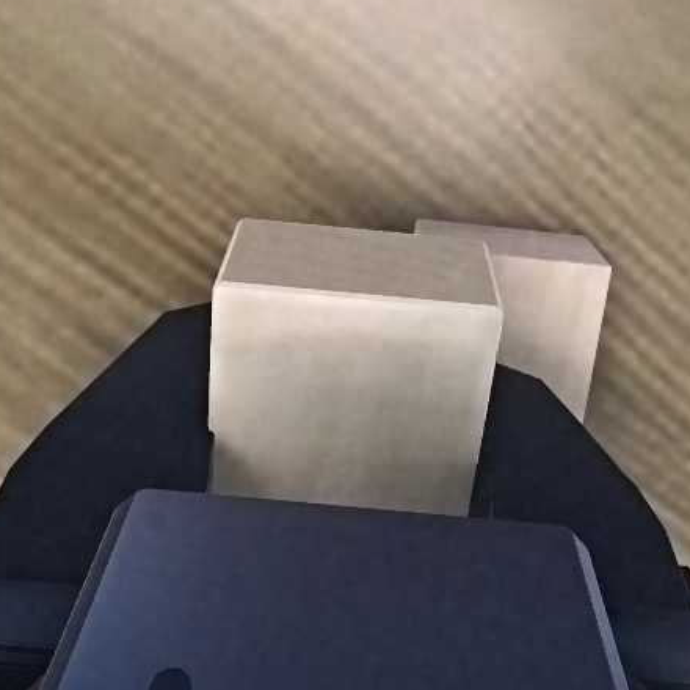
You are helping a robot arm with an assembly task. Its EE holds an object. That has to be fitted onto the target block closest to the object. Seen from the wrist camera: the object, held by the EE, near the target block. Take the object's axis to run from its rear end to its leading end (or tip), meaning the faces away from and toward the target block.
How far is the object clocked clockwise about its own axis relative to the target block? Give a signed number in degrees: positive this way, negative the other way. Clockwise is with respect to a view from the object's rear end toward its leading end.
-1

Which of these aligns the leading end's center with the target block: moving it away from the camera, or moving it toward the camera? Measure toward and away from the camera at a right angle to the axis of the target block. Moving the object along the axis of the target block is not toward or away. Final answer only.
away

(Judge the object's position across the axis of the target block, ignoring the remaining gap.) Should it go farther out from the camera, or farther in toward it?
Farther out from the camera, 17.6 mm.

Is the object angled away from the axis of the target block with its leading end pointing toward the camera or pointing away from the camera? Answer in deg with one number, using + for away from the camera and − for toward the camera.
-8

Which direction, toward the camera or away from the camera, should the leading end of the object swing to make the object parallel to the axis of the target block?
away

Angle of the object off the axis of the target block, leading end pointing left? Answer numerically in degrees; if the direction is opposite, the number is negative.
-4

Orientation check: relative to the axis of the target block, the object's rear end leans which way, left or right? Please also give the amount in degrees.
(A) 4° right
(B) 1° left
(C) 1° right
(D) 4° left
D

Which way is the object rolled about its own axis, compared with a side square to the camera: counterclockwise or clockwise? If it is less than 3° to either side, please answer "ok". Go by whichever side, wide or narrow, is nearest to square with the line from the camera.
ok

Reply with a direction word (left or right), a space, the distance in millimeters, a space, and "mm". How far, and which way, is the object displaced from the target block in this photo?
left 21.0 mm

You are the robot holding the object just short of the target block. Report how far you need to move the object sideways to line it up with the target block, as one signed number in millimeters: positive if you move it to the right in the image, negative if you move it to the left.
+21.0 mm

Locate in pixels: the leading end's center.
(340, 439)

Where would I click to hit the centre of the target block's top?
(490, 435)

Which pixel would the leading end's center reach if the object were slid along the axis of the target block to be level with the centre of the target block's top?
(342, 356)

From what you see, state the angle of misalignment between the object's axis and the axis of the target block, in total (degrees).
9°
